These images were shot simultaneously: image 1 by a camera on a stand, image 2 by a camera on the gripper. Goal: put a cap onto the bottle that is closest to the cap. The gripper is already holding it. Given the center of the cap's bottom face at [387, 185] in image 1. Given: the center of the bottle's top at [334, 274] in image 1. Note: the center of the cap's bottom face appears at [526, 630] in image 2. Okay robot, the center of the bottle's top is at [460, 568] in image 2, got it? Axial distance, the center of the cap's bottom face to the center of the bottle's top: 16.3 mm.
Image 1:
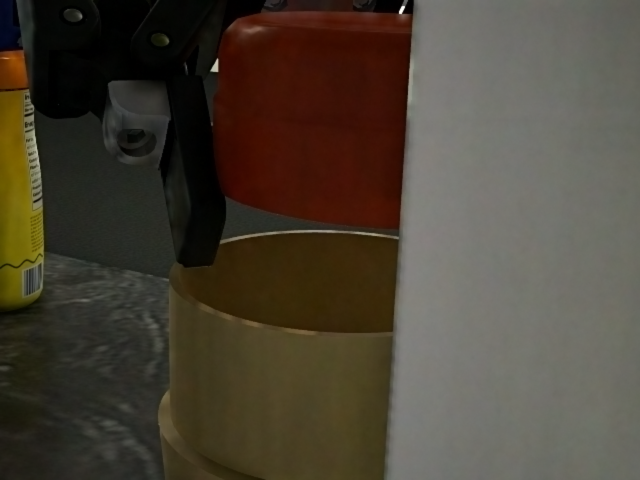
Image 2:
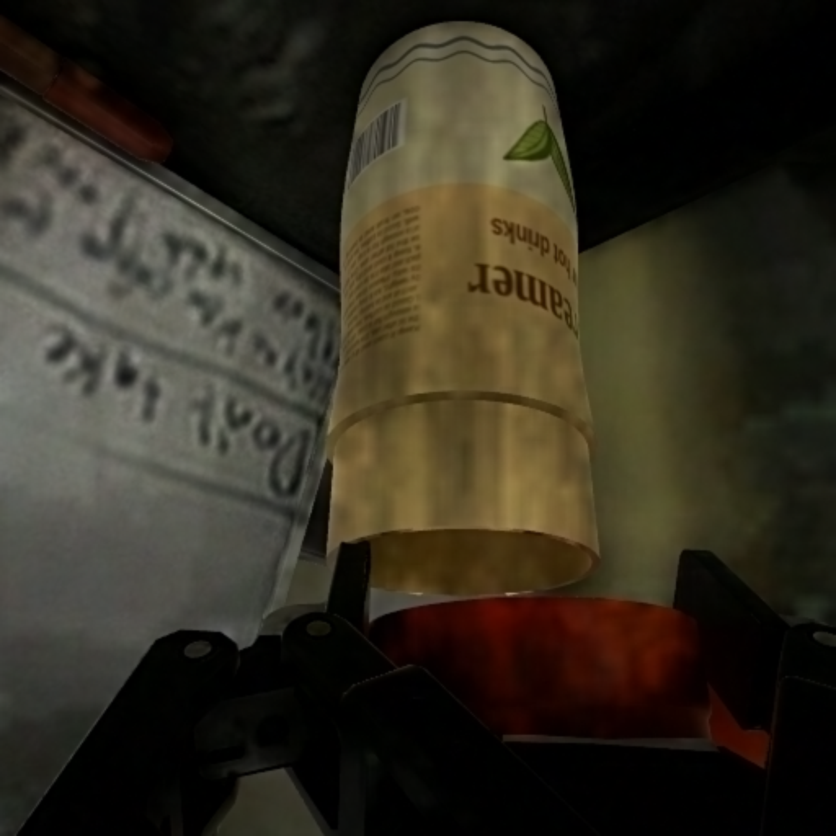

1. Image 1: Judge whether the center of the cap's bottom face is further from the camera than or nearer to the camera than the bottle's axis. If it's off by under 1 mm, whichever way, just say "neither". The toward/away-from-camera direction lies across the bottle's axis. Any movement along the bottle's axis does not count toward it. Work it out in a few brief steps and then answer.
Image 1: leading end at [387, 185], bottle at [334, 274]
Image 2: leading end at [526, 630], bottle at [460, 568]
Let g be the gap along the axis, d the offset away from image 1's camera, and s the offset to the right in image 1
s ≈ 10.0 mm
In image 1 it looks 19.6 mm out along the axis: 0.95 g + 0.31 d - 0.01 s = 19.6
In image 2 it looks 14.1 mm out along the axis: 0.97 g - 0.22 d + 0.12 s = 14.1
Solving: g = 16.3 mm, d = 13.4 mm
=> further
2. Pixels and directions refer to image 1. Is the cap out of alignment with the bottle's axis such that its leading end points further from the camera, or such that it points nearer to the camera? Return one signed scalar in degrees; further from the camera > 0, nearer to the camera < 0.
0
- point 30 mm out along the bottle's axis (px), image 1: [341, 130]
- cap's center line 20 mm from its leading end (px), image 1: [392, 91]
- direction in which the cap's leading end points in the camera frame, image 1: [-0.04, 0.96, 0.27]
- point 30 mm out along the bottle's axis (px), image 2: [462, 696]
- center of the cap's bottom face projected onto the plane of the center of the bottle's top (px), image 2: [522, 560]
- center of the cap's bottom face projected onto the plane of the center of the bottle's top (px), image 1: [383, 258]
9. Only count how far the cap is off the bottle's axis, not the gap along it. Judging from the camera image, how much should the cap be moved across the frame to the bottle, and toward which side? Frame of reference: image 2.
15.4 mm toward the left
